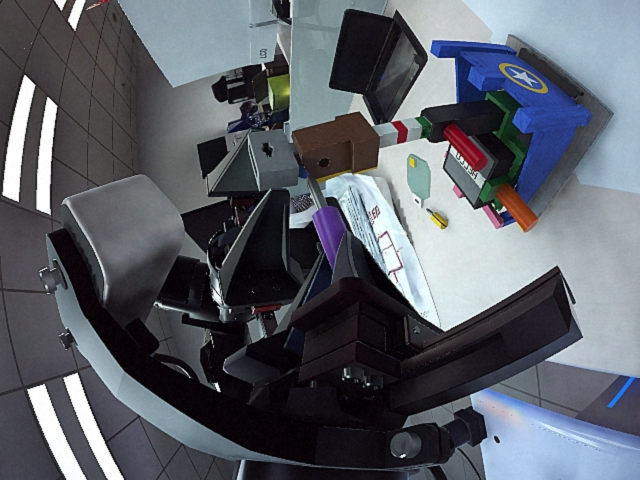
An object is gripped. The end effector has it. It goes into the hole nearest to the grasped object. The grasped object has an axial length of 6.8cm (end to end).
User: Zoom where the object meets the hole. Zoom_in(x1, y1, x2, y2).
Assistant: zoom_in(250, 150, 350, 250)
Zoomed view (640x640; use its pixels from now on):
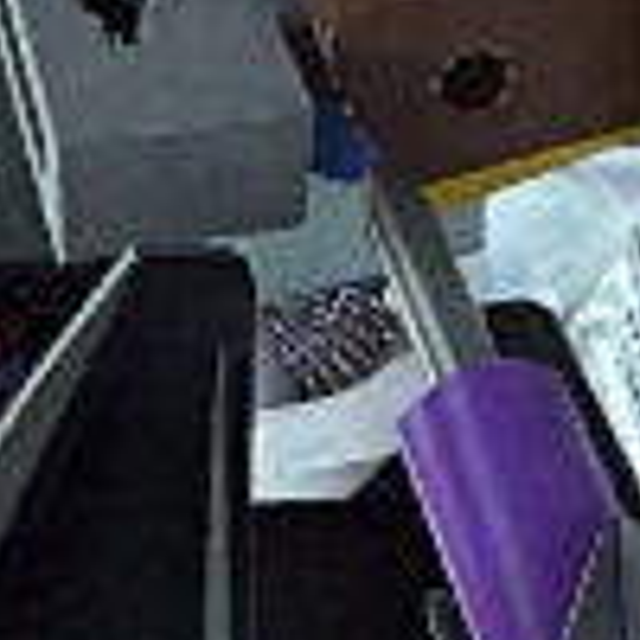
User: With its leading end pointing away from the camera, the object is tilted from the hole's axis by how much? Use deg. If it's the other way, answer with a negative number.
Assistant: -4
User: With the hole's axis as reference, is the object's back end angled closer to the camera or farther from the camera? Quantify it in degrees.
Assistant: 4 degrees farther
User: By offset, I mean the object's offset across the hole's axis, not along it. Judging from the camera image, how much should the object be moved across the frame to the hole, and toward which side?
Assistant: 12.3 mm toward the right
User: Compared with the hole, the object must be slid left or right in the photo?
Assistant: Right
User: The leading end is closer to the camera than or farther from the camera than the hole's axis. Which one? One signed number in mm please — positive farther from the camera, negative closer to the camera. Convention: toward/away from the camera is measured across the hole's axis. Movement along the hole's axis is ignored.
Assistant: 0.7
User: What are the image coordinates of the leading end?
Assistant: (379, 172)
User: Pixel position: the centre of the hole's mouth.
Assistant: (475, 86)
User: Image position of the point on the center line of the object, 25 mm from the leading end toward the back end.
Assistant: (461, 367)
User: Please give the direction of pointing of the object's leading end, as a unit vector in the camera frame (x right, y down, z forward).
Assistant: [-0.32, -0.83, 0.46]
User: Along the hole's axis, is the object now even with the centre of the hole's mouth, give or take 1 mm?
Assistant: No
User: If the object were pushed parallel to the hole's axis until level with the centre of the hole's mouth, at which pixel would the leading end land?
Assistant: (366, 143)
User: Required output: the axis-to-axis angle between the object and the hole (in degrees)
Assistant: 4
